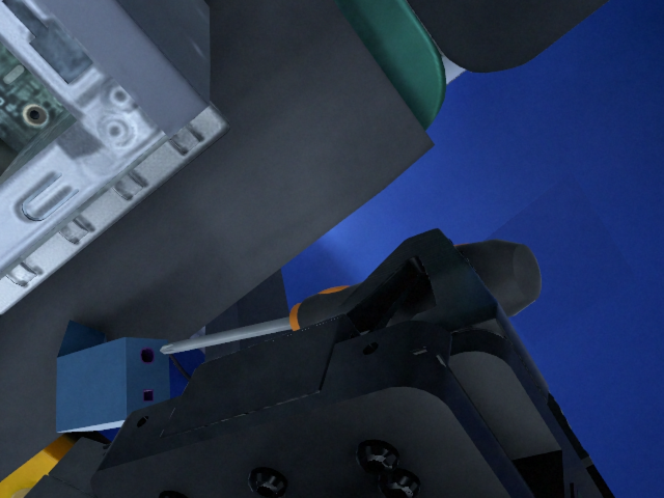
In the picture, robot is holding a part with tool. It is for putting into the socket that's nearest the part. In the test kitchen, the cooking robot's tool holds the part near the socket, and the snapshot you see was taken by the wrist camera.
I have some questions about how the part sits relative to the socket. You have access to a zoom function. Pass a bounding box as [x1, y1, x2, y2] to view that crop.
[120, 290, 230, 400]
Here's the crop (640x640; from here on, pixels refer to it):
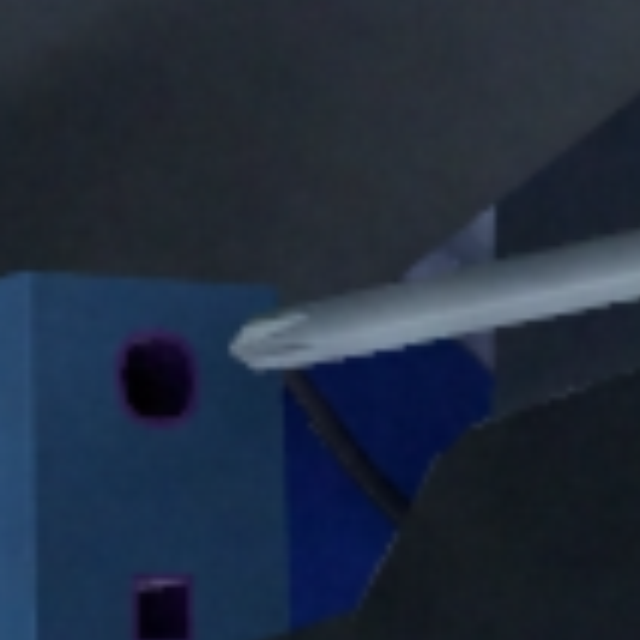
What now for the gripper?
It's lined up and straight, so guide it straight in.
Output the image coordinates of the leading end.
(239, 348)
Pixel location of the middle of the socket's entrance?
(157, 378)
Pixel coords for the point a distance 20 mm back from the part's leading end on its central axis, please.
(415, 311)
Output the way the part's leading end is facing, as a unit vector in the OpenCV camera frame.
[-0.74, 0.22, 0.64]
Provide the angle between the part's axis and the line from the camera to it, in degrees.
35
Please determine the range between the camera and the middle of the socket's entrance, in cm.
30.5 cm
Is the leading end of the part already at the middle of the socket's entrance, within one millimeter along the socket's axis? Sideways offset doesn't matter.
No
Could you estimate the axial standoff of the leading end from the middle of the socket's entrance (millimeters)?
11
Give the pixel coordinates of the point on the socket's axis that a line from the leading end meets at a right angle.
(247, 354)
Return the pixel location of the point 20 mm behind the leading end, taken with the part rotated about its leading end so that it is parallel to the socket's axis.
(419, 299)
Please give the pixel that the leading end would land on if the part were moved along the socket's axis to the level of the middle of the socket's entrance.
(149, 372)
